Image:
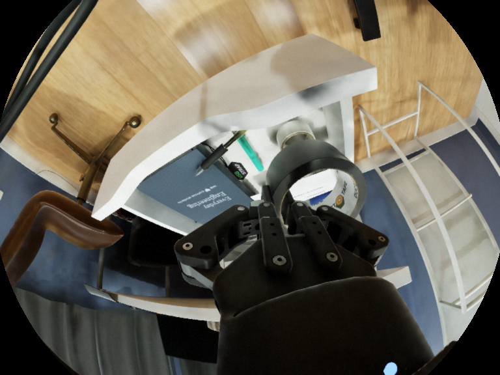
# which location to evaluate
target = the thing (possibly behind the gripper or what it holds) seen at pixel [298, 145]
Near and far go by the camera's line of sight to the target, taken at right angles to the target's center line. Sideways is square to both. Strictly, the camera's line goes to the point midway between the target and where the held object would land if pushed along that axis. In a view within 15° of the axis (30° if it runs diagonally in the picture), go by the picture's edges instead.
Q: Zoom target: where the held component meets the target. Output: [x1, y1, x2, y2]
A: [230, 90, 390, 250]
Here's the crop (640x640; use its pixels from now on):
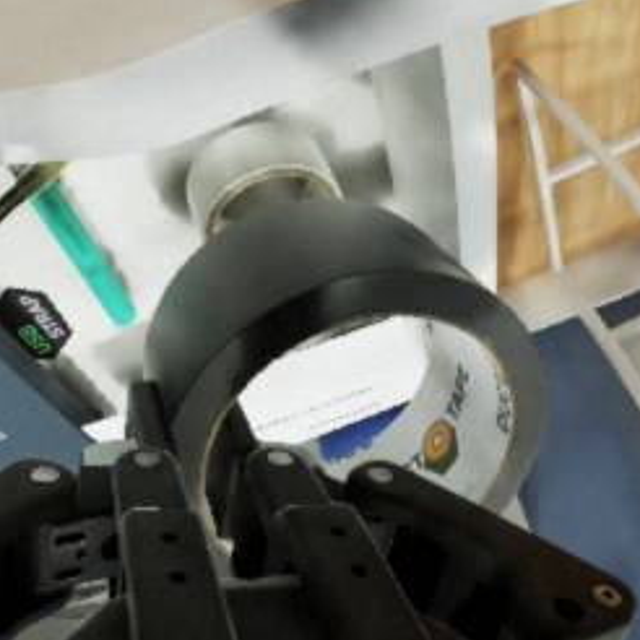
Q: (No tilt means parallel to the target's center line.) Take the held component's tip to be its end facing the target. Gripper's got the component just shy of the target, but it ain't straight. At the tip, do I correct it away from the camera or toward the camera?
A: Toward
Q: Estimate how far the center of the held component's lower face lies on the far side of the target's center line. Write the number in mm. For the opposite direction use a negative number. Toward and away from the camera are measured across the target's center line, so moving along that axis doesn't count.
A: 5.4
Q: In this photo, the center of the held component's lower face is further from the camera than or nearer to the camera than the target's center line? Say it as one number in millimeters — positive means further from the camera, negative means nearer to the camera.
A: 5.4
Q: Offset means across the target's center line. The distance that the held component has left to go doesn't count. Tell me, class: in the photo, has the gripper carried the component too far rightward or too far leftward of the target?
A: It has carried it too far leftward.
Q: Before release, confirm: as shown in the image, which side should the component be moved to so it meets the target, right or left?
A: Right
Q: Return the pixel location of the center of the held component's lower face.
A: (310,359)
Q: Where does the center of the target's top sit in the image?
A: (273,223)
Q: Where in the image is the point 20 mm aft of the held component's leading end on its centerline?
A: (331,397)
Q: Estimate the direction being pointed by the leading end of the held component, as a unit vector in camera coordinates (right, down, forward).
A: [-0.01, -0.54, 0.84]
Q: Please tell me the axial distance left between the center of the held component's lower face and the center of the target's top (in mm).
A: 48.4
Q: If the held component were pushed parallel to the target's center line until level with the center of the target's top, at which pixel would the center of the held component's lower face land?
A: (265,238)
